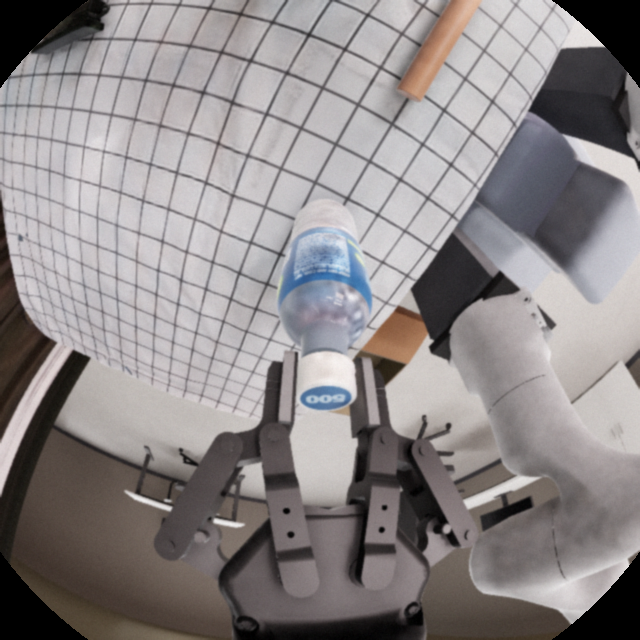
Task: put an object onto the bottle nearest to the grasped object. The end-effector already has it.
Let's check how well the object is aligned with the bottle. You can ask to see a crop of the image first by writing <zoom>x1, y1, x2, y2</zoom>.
<zoom>280, 330, 380, 430</zoom>
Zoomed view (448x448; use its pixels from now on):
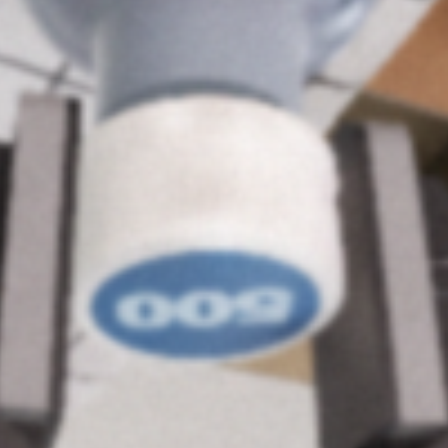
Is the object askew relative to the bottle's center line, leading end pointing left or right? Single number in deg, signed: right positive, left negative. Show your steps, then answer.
Leading end at [199, 178]
10 mm back along its center line: [203, 252]
If it were straight, that would be at [199, 249]
The difference has a component of 3.6 px right
At about 9.1 px/mm, that's 3.6 / 9.1 = 0.4 mm
Its rear end leans asin(0.4 / 10) = 2° that way, so its leading end points left
Final answer: -2
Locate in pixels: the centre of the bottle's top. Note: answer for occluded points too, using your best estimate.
[199, 151]
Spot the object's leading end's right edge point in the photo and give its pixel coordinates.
[334, 173]
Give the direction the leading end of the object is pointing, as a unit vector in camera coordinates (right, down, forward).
[-0.03, -0.71, 0.70]
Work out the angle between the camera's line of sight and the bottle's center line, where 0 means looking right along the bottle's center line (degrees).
50
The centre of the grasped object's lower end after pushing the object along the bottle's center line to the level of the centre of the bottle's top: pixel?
[199, 153]
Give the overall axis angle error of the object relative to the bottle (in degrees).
5
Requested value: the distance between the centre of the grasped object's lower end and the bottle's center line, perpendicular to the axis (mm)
0.4
